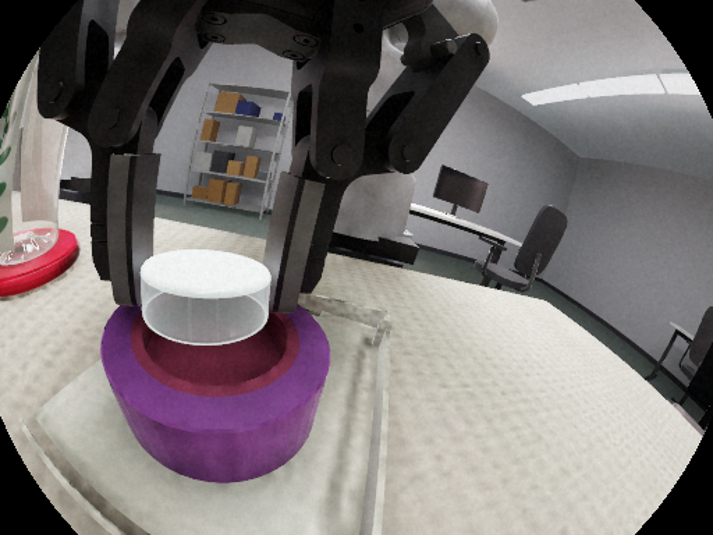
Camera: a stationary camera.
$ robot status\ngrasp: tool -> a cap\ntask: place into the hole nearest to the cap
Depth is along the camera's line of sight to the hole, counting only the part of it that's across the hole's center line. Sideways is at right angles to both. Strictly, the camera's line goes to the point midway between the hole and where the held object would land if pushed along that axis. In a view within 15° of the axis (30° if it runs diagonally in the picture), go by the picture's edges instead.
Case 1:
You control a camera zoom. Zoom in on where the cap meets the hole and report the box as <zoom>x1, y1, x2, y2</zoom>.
<zoom>70, 210, 390, 530</zoom>
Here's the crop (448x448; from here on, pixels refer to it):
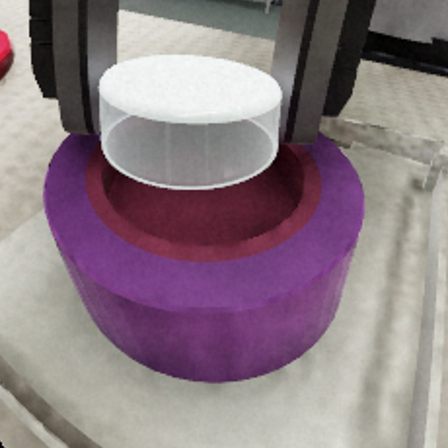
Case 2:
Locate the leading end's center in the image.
(189, 138)
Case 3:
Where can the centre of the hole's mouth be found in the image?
(202, 166)
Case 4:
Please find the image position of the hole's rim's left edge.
(103, 162)
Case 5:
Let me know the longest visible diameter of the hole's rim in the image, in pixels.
204
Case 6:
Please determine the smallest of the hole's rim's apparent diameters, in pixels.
130
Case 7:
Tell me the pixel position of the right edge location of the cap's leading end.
(275, 140)
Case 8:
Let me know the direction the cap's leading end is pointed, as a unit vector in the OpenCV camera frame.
[-0.20, 0.95, 0.23]
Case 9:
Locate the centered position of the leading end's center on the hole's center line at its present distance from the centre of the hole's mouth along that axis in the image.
(202, 148)
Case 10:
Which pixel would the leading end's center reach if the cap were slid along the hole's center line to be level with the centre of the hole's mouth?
(189, 156)
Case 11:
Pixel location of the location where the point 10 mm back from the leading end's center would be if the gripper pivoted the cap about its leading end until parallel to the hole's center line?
(190, 94)
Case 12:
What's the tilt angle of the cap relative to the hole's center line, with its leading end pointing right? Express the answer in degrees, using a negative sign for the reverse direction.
0
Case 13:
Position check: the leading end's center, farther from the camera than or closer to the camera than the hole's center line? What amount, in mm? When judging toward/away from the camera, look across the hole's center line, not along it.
3.5 mm farther
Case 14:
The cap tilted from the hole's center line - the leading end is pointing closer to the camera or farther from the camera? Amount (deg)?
6° closer
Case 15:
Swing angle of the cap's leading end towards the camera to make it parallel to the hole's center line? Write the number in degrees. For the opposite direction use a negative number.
-6
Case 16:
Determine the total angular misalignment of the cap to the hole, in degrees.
6
